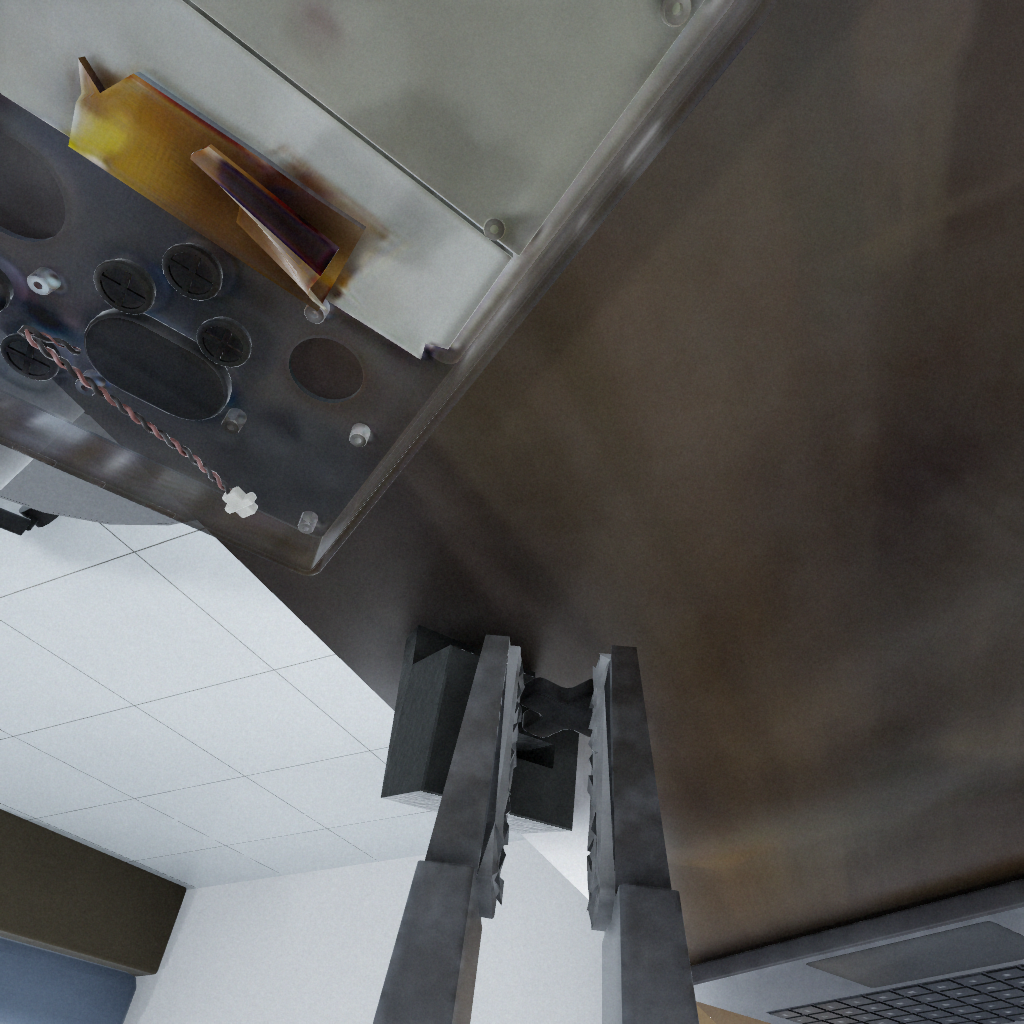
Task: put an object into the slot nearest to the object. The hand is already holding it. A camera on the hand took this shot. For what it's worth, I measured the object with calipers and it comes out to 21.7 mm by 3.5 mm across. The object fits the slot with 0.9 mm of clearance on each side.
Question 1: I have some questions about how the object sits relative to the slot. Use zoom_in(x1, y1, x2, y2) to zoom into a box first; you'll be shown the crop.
zoom_in(380, 610, 620, 850)
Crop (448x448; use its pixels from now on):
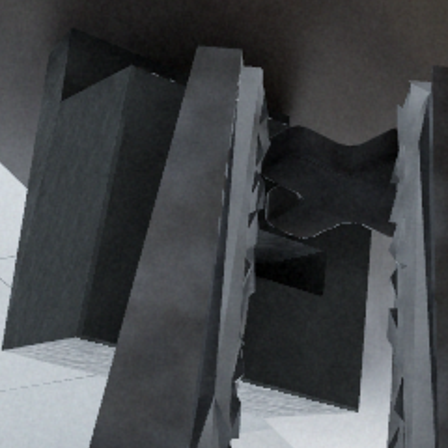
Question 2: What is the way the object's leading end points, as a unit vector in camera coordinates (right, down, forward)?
[-0.66, 0.51, 0.55]
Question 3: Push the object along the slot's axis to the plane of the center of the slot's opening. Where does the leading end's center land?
x=236, y=229
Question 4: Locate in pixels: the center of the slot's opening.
x=246, y=248
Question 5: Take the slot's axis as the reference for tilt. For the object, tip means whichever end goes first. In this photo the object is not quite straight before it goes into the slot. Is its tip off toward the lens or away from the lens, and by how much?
Toward the lens, 10°
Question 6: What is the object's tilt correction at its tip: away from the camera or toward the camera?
The tip needs 10° away from the camera.
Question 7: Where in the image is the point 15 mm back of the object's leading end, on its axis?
x=378, y=171
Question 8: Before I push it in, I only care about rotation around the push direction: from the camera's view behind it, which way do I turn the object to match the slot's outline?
Counterclockwise
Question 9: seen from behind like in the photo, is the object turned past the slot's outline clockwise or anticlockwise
clockwise
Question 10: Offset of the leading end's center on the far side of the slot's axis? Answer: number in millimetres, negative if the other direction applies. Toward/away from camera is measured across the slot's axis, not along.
-0.8
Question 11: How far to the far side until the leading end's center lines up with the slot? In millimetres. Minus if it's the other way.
+0.8
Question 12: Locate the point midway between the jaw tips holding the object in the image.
x=332, y=115
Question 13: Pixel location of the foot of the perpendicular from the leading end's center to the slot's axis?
x=293, y=237
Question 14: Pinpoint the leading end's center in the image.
x=282, y=217
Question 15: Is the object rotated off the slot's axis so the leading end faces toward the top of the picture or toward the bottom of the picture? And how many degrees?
Down, 7 degrees
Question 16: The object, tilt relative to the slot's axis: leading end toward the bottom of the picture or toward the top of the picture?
Down
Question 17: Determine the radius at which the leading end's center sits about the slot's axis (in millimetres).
2.5 mm
